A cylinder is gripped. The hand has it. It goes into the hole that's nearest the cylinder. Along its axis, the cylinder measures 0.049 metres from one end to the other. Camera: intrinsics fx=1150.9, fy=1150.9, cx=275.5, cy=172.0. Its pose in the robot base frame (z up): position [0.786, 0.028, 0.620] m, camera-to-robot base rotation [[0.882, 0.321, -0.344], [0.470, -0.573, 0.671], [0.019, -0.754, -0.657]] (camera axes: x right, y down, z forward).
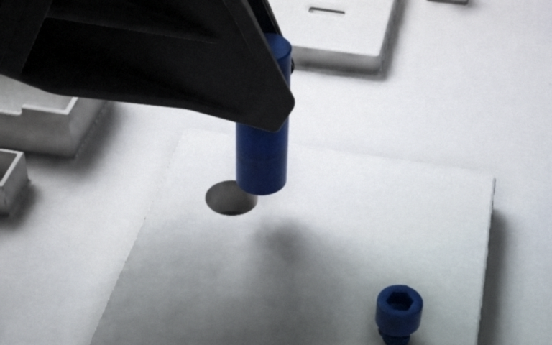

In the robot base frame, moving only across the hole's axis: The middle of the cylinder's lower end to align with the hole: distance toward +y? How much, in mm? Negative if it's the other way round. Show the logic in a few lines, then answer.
Move to the right ≈ -9.2 mm, along [0.87, 0.49, 0.00]
Move further from the camera ≈ 6.9 mm, along [-0.49, 0.87, 0.00]
y: -9.2 × 0.49 + 6.9 × 0.87 = 1.5 mm
Answer: +1.5
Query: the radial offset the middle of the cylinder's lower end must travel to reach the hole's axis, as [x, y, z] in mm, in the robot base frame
[-11.4, 1.5, 0.0]
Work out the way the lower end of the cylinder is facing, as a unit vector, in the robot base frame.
[0.00, -0.02, -1.00]
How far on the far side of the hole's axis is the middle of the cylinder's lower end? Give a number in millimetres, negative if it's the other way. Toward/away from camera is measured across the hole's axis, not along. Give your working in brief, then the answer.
Lower end at (261, 179), hole at (231, 197)
Gap along the axis ≈ 13.6 mm
Pushed straight in, it lands at (260, 212)
Its miss has a component of 14.7 px nearer to the camera
Scale that way ≈ 2.14 px/mm
Offset = 14.7 / 2.14 = 6.9 mm
Answer: -6.9
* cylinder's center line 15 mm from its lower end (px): (262, 141)
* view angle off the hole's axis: 48°
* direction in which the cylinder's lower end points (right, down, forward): [-0.02, 0.77, 0.64]
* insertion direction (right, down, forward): [-0.02, 0.75, 0.66]
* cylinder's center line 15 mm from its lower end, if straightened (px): (261, 142)
